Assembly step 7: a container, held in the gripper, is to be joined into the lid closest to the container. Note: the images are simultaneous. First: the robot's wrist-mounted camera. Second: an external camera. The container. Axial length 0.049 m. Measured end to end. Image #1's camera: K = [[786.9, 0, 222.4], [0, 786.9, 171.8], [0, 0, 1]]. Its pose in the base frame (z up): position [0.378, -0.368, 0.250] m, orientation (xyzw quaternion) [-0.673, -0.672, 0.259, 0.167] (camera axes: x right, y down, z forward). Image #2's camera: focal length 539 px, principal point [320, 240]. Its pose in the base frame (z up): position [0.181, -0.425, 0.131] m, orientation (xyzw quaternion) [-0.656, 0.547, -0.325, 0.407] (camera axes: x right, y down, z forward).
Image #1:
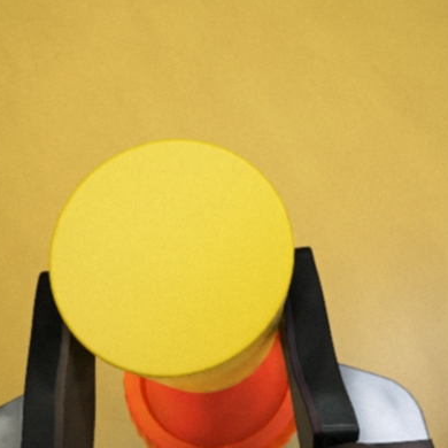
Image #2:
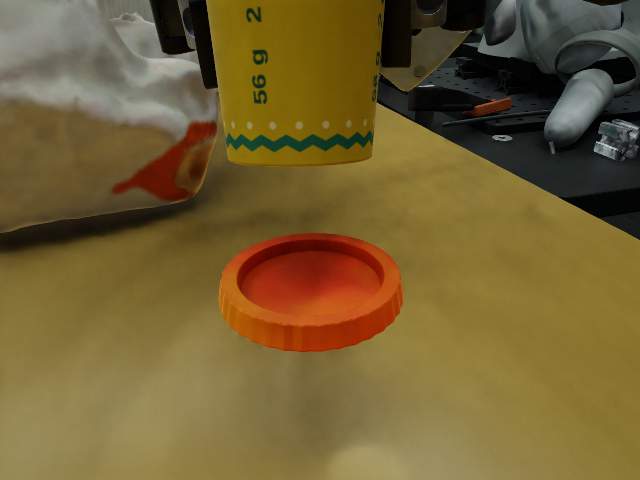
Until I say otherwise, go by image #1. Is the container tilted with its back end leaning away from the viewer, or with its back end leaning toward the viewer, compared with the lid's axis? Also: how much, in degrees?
toward, 12 degrees
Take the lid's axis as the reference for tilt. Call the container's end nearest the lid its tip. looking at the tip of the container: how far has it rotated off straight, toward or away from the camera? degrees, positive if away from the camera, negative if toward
+12°
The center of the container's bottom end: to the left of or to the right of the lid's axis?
right
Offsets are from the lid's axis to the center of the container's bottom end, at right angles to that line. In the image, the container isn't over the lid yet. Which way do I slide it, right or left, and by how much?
Left, 1.6 mm
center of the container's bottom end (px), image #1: [202, 314]
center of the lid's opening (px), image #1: [214, 368]
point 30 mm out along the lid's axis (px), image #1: [196, 319]
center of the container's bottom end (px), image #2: [300, 158]
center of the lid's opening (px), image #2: [310, 272]
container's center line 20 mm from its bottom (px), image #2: [298, 71]
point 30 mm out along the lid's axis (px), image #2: [307, 166]
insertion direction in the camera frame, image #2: [0.02, 0.89, 0.46]
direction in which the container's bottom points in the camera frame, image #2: [0.02, 0.97, 0.26]
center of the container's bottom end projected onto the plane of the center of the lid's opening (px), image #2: [304, 272]
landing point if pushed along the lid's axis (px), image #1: [220, 367]
